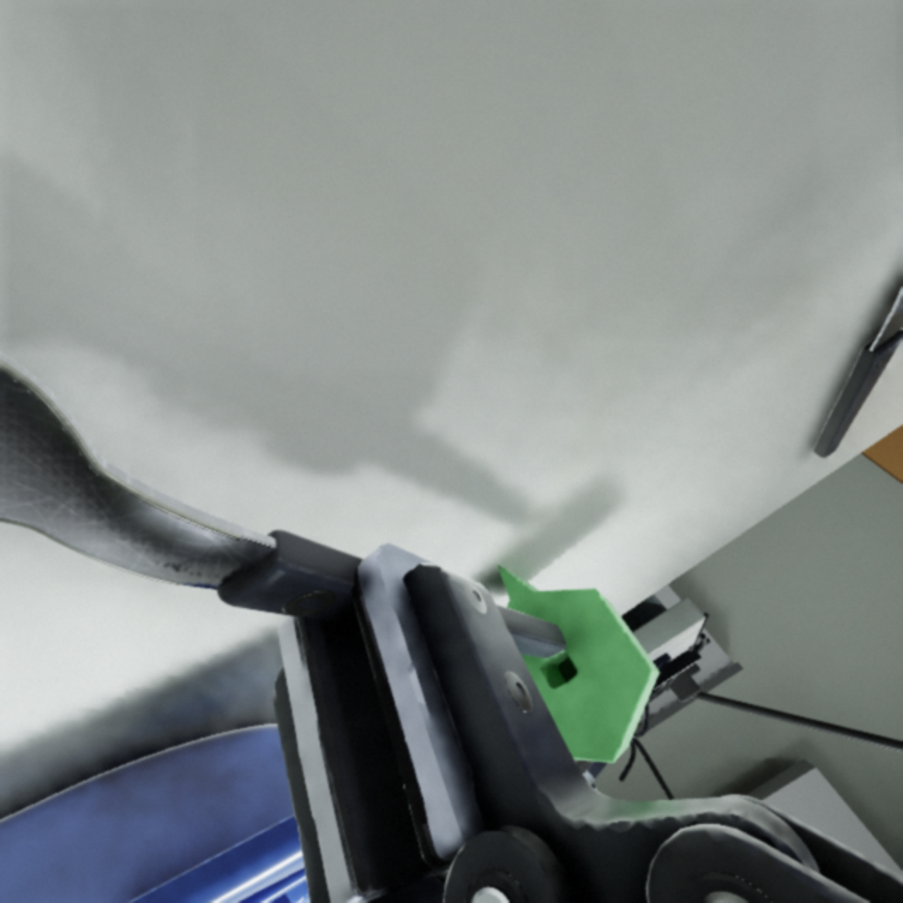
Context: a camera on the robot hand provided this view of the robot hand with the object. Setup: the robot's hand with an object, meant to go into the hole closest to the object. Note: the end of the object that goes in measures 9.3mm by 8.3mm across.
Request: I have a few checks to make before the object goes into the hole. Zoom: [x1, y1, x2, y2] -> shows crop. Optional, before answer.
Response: [490, 560, 640, 710]
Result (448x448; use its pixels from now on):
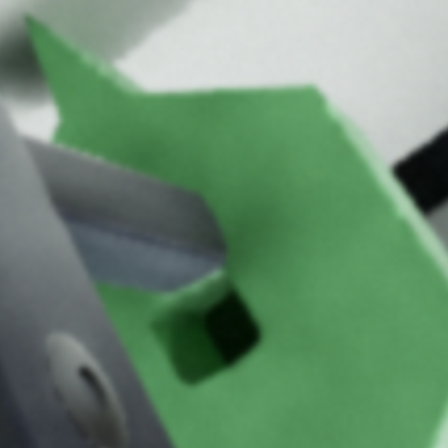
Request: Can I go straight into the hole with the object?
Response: No. Swing the object's back end 7° to the right and 2° toward the bottom of the picture, pivoting on its leading end. Roll it 6° anticlockwise, as seen from its back end. Move the object 0.0008 m to the left and 0.0075 m toward the bottom of the picture. Then guide it straight in.
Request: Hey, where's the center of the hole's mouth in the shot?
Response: (202, 325)
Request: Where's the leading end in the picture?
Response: (187, 244)
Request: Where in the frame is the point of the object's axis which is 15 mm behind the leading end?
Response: (131, 229)
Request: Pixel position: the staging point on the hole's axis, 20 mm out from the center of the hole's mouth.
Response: (154, 321)
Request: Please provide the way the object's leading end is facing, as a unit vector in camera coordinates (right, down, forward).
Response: [0.52, 0.40, 0.75]
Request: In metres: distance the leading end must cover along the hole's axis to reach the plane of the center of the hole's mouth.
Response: Can't tell exactly when looking along the axis: roughly 0.0000 to 0.0140 m. A look from the side would settle it.
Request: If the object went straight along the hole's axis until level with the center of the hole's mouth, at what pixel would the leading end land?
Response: (203, 249)
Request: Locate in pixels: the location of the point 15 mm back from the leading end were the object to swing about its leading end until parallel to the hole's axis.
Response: (150, 235)
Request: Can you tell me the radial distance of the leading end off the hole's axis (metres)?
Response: 0.0075
